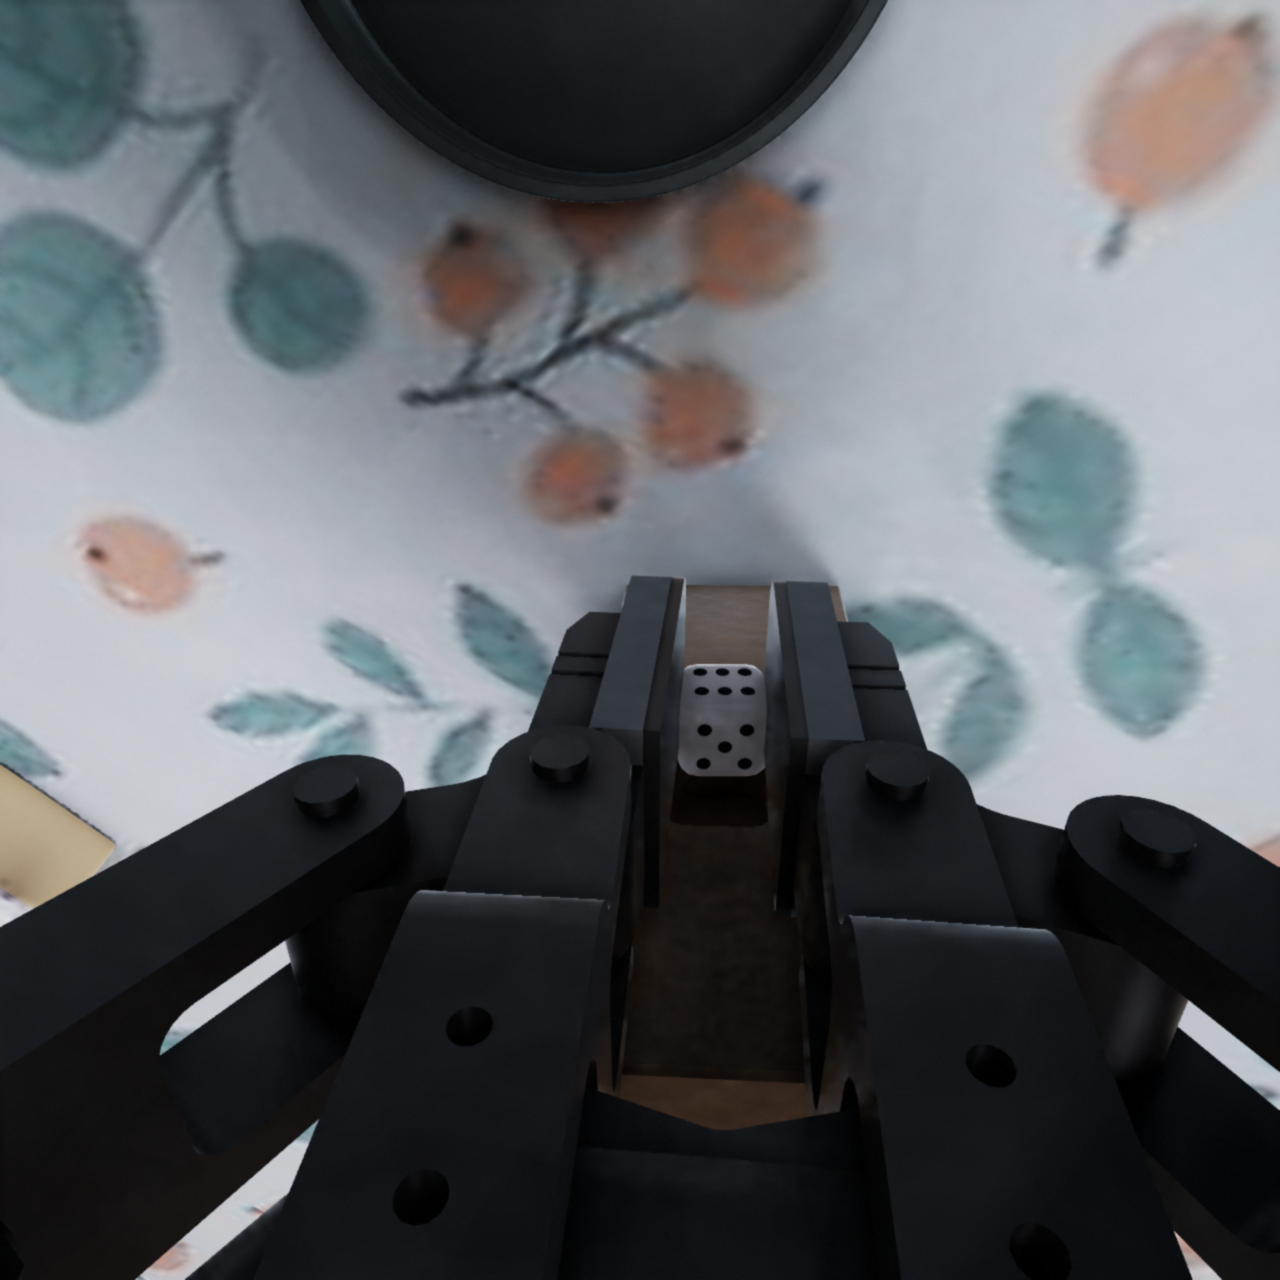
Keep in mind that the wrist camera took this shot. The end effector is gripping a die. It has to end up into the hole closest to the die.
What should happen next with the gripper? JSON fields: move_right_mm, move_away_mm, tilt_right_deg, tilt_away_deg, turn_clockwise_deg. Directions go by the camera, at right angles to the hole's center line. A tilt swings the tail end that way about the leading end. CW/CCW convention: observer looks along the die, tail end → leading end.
{"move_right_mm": -0.2, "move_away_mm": -4.9, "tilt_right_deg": -1, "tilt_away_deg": 0, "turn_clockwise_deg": 4}

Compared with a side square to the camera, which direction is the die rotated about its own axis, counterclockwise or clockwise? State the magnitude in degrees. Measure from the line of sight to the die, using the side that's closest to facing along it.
Counterclockwise, 5°

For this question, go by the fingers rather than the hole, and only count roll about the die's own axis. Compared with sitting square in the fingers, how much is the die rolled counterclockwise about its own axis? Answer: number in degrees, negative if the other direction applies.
+5
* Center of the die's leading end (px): (720, 755)
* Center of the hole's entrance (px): (717, 789)
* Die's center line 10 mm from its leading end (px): (722, 695)
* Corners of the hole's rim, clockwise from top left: (666, 755), (769, 757), (774, 827), (661, 824)
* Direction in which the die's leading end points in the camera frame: [0.01, 0.86, 0.51]
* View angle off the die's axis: 52°
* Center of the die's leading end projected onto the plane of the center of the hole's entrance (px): (719, 766)
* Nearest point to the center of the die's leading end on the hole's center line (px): (717, 778)
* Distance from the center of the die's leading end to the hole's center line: 4.9 mm
